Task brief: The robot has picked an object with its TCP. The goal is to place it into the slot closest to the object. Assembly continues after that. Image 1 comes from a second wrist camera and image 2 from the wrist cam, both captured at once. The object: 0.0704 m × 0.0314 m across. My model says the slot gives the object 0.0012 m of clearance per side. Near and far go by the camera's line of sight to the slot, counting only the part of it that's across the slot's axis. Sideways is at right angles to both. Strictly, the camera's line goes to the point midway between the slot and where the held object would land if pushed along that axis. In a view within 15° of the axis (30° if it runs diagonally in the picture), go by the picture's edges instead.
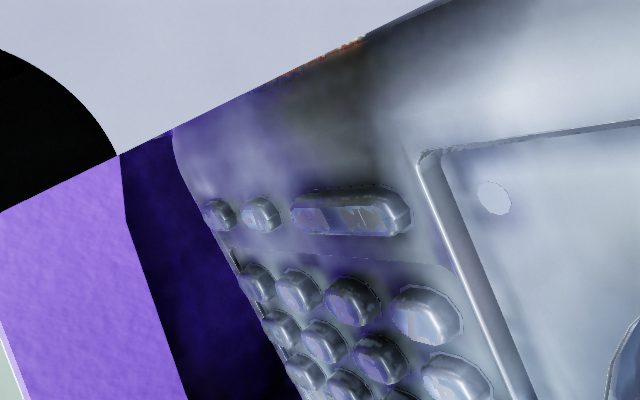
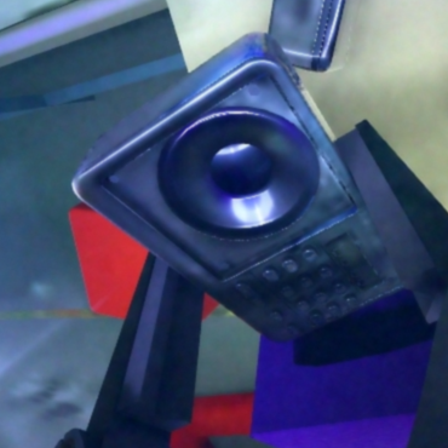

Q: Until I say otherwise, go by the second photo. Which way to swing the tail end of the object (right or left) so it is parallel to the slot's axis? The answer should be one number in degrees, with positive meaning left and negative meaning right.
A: 1

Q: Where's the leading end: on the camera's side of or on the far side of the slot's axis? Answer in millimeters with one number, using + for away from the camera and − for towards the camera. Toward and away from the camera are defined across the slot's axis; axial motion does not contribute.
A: 8.4

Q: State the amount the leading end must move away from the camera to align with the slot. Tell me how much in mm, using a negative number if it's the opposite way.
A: -8.4

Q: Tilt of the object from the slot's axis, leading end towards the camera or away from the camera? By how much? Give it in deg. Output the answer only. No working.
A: 0 deg

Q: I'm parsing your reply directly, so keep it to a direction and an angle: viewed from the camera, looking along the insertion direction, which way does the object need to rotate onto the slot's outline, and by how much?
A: clockwise 11°

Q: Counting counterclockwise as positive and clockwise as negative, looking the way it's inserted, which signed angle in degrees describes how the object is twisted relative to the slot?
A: 11°

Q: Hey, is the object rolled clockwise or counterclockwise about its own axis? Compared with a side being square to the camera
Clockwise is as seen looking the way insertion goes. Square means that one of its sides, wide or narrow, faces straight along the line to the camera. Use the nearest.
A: Clockwise

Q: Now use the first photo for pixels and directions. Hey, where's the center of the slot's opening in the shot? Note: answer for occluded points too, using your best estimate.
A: (249, 302)

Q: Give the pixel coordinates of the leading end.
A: (314, 273)

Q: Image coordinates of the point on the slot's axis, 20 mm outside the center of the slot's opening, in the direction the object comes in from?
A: (302, 316)

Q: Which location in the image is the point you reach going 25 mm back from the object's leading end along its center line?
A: (411, 286)

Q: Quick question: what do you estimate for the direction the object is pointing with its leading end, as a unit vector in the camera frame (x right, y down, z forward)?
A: [-0.55, 0.03, 0.83]

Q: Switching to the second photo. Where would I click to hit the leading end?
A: (337, 292)

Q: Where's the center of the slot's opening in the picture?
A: (360, 319)

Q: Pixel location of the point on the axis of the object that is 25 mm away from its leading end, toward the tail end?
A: (310, 263)

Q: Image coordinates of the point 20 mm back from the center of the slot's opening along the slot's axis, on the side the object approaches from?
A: (341, 299)

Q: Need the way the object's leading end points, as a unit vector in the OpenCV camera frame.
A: [0.51, 0.65, 0.56]

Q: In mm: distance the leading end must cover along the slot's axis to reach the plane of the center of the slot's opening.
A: 14.9 mm

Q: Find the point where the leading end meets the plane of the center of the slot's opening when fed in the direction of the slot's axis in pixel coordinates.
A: (351, 307)

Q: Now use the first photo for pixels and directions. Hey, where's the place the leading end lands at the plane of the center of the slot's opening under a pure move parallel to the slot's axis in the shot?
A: (274, 268)

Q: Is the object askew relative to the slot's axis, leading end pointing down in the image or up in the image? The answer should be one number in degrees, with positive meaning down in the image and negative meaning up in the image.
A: 0
